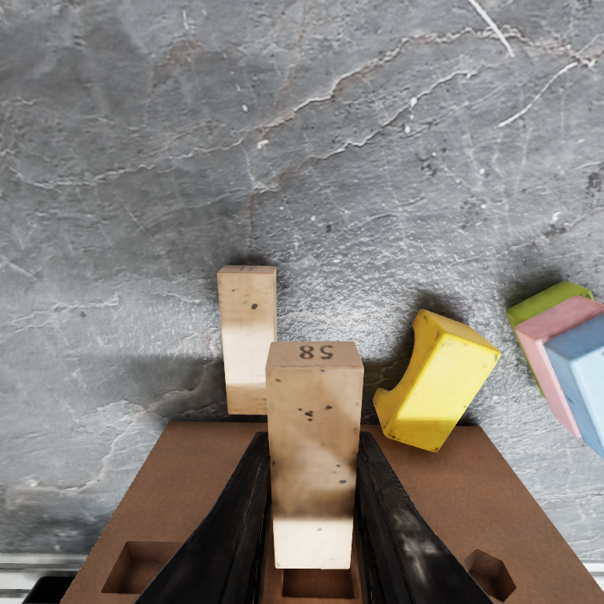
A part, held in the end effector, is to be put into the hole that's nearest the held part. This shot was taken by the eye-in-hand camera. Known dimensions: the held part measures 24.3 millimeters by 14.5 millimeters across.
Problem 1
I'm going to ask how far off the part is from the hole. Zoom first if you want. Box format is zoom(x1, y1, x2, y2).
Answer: zoom(150, 264, 490, 604)
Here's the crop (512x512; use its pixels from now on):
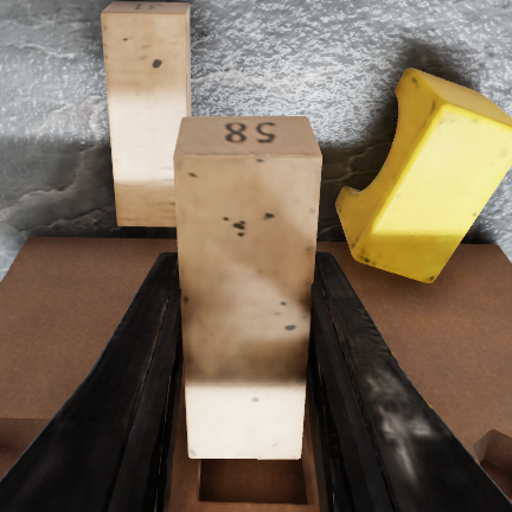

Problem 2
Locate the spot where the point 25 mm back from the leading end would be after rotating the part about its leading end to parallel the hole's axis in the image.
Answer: [245, 344]

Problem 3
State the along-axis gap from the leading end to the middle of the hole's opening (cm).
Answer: 1.0

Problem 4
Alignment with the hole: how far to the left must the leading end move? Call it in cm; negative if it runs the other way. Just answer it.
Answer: -0.3

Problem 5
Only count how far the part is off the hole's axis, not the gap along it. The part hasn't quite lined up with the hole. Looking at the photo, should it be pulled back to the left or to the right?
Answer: It should be pulled back to the right.

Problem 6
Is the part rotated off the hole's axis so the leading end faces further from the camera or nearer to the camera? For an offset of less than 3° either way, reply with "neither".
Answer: neither

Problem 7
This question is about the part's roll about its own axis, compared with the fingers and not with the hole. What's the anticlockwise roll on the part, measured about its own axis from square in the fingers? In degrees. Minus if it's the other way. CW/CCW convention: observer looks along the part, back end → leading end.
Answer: 1

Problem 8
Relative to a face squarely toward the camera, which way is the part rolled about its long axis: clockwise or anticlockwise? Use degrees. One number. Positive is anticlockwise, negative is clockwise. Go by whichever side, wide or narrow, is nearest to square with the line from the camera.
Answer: 2

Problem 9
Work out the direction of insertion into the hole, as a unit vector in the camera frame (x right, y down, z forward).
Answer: [-0.01, 0.94, 0.34]

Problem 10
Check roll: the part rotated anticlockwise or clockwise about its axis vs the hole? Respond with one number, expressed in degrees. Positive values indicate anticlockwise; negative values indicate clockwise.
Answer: 1

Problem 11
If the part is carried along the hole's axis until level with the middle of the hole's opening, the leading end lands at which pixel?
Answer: [242, 452]

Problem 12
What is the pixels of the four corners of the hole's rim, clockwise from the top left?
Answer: [201, 422], [304, 424], [315, 504], [195, 502]

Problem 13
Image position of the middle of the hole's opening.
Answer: [254, 460]

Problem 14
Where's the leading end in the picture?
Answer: [243, 424]

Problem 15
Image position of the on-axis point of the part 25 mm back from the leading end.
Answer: [244, 343]

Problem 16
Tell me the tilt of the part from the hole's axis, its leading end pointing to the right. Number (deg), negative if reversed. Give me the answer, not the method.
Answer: 1

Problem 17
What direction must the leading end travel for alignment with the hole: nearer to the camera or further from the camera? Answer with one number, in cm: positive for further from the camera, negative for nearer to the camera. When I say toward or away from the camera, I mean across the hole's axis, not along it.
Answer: -0.1

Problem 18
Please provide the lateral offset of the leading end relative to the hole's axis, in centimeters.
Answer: 0.3
